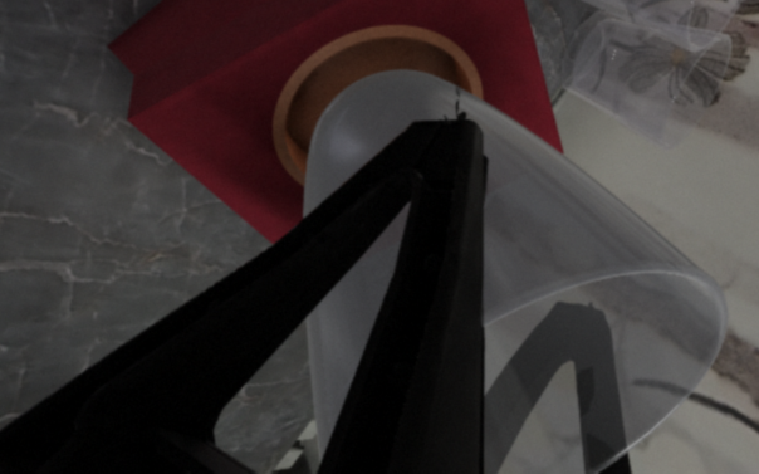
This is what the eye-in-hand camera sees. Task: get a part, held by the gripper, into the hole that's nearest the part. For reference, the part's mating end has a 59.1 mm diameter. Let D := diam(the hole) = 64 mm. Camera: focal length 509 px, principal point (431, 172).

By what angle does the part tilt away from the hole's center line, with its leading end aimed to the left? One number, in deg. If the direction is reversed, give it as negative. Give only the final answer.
3

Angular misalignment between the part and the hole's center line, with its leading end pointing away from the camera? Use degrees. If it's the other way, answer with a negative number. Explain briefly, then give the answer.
If it were straight, the part would be seen about 42° from end-on
It's seen about 36° from end-on
Its tail end leans 42 - 36 = 6° nearer to the camera, so its leading end points further from the camera
Answer: 6

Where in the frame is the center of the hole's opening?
(383, 125)

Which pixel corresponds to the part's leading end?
(391, 143)

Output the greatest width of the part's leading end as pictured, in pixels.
162

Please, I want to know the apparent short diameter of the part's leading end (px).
131

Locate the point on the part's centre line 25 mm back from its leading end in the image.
(415, 188)

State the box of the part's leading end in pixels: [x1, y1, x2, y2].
[310, 68, 465, 207]

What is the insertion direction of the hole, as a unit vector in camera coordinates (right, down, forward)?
[-0.32, -0.65, 0.69]

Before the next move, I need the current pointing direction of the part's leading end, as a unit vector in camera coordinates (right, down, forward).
[-0.34, -0.56, 0.76]

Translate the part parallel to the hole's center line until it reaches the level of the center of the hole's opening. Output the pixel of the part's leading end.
(384, 127)

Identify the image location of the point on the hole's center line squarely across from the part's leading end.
(390, 141)
